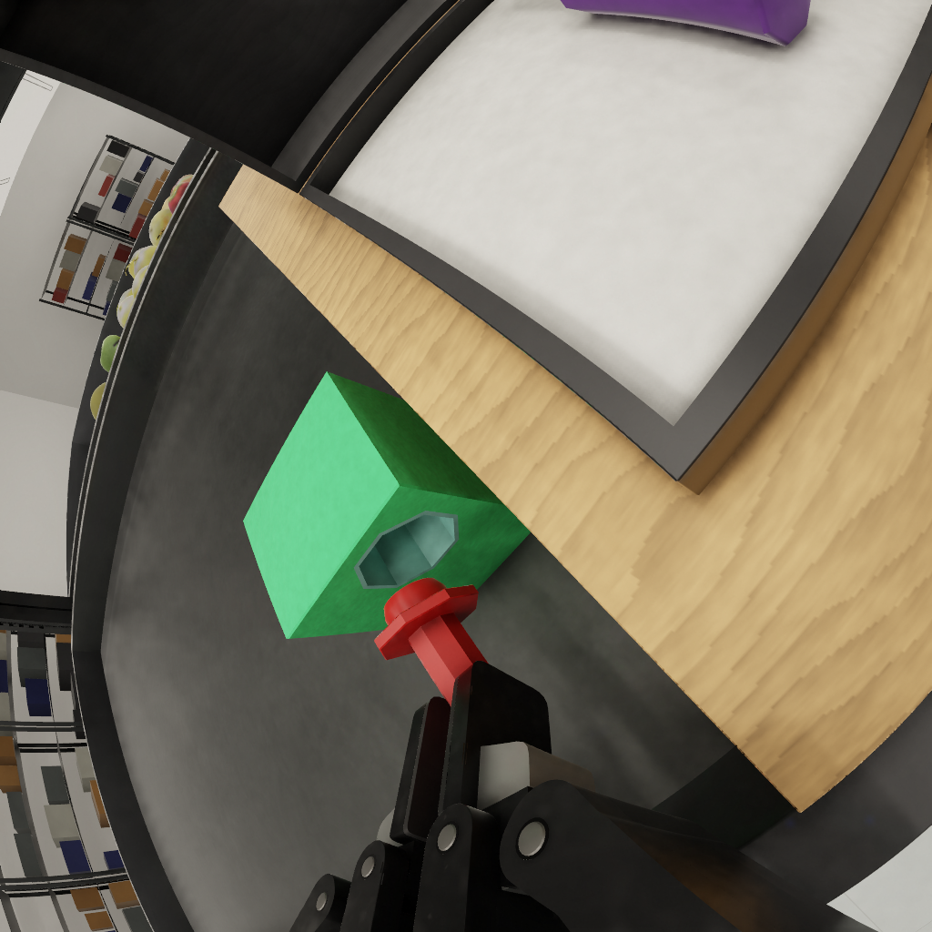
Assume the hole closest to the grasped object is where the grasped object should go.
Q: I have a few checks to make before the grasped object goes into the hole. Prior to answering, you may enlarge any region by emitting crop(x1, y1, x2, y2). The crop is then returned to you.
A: crop(260, 460, 520, 720)
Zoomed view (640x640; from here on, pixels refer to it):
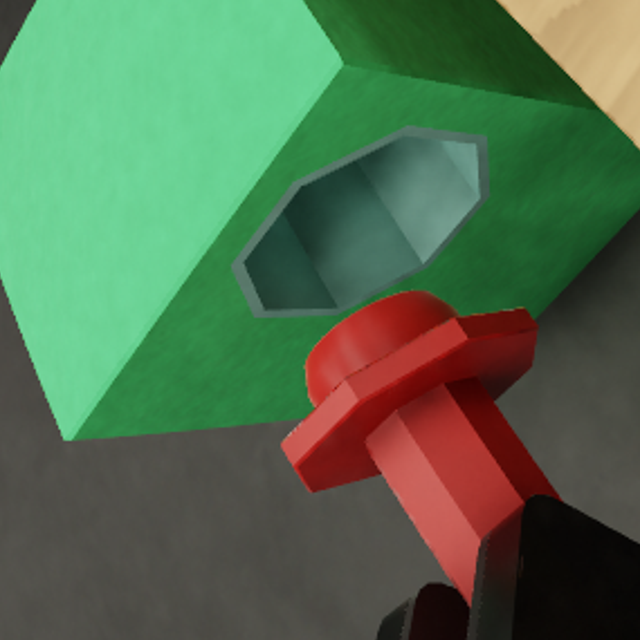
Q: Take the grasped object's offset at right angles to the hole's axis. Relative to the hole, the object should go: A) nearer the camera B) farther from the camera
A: B
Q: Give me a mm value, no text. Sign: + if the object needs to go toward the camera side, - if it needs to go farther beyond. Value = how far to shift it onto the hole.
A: -6.3
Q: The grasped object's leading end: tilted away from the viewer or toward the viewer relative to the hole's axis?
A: toward
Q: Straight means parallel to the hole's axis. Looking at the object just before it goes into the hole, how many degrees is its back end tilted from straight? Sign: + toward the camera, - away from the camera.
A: -4°
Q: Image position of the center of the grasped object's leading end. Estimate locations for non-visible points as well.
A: [369, 333]
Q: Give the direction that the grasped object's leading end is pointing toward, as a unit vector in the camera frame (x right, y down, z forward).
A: [-0.54, -0.68, 0.49]
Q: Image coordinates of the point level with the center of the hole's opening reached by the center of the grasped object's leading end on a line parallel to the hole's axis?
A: [309, 233]
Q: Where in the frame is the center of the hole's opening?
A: [368, 229]
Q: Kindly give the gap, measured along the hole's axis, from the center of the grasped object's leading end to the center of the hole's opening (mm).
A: 14.2
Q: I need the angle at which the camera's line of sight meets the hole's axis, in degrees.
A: 61
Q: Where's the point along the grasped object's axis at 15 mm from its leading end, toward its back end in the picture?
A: [444, 450]
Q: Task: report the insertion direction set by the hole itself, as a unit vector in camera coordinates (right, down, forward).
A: [-0.53, -0.65, 0.55]
